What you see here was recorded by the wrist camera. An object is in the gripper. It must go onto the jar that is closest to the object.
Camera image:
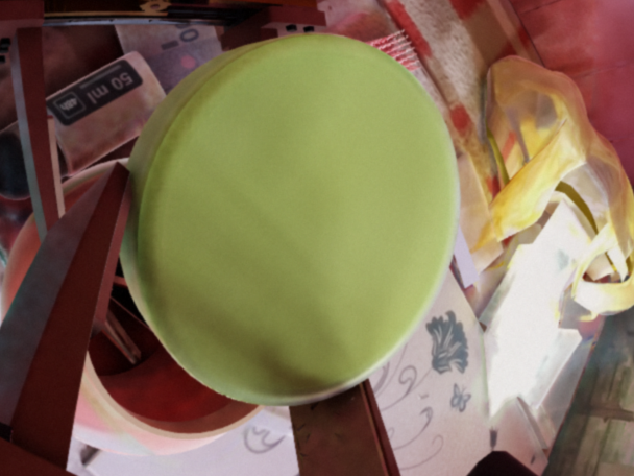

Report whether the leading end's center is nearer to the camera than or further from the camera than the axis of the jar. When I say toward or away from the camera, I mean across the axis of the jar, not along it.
further

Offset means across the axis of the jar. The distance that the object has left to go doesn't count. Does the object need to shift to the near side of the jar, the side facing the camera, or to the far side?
near

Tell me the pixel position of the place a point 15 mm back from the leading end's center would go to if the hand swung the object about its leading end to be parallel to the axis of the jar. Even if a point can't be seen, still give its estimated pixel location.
(332, 212)

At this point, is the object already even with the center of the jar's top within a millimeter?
no

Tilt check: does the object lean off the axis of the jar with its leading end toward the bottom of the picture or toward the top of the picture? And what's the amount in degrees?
up, 16°

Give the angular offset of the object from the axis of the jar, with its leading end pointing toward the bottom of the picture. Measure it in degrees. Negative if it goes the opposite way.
-16

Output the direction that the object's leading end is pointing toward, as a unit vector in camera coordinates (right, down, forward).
[-0.50, -0.19, 0.85]

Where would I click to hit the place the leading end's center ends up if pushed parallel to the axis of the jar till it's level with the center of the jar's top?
(209, 230)

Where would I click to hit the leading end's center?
(293, 218)

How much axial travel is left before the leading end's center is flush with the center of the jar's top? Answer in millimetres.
46.5 mm

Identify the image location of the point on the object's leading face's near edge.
(118, 200)

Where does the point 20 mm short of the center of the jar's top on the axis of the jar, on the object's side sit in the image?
(230, 325)

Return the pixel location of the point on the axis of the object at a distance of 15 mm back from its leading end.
(328, 231)

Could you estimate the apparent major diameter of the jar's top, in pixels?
247 px

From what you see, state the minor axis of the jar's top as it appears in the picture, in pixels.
225 px

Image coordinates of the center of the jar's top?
(200, 319)

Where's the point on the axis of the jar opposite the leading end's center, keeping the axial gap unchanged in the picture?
(283, 335)

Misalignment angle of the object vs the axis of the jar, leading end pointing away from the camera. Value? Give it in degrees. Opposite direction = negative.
3

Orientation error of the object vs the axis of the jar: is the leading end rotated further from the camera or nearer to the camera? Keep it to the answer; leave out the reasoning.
further
